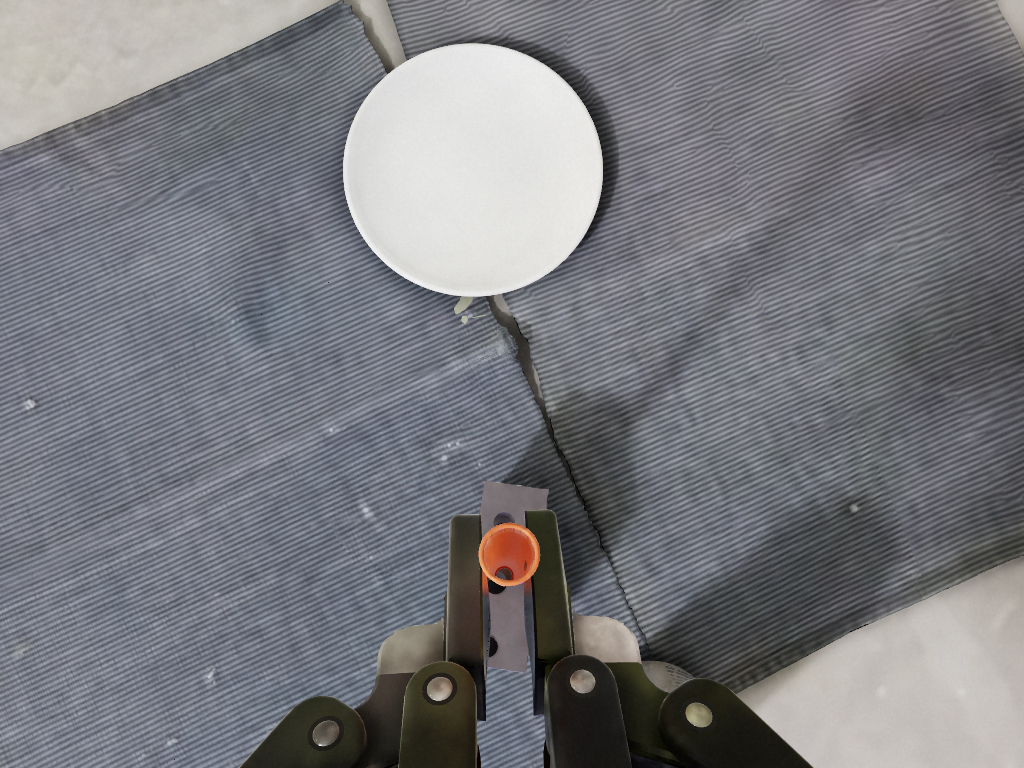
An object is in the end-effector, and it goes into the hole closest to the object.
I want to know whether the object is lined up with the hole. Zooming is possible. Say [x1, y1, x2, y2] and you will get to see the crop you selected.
[470, 540, 570, 640]
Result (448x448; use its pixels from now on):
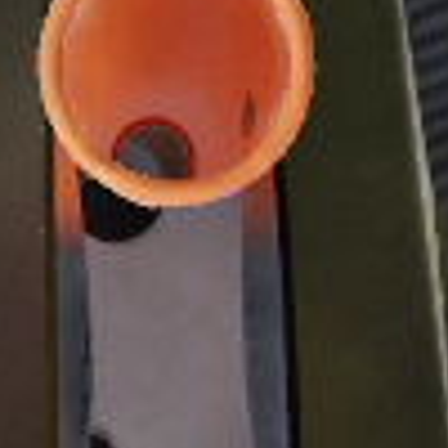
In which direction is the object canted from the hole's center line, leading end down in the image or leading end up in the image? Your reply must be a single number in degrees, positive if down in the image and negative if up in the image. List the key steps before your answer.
Leading end at (152,162)
50 mm back along its center line: (154,154)
If it were straight, that would be at (158,89)
The difference has a component of 64.3 px down in the image
At about 12.33 px/mm, that's 64.3 / 12.33 = 5.2 mm
Its rear end leans asin(5.2 / 50) = 6° that way, so its leading end points up in the image
Final answer: -6
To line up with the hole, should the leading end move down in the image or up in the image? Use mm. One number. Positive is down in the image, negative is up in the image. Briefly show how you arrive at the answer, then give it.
Leading end at (152,162), hole at (114,190)
Gap along the axis ≈ 0.6 mm
Pushed straight in, it lands at (152,162)
Its miss has a component of 28.0 px up in the image
Scale that way ≈ 10.57 px/mm
Offset = 28.0 / 10.57 = 2.6 mm
Final answer: 2.6
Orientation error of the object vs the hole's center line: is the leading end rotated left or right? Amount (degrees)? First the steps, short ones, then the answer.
Leading end at (152,162)
50 mm back along its center line: (154,154)
If it were straight, that would be at (158,89)
The difference has a component of 4.0 px left
At about 12.06 px/mm, that's 4.0 / 12.06 = 0.3 mm
Its rear end leans asin(0.3 / 50) = 0° that way
Final answer: 0 deg
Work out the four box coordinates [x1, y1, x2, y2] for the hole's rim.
[64, 139, 165, 242]
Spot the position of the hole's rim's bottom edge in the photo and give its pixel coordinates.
(114,242)
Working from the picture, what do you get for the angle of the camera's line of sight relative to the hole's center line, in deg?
6
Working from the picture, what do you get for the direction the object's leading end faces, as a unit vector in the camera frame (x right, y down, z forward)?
[-0.01, 0.26, 0.96]
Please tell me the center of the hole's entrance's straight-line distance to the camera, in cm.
33.2 cm
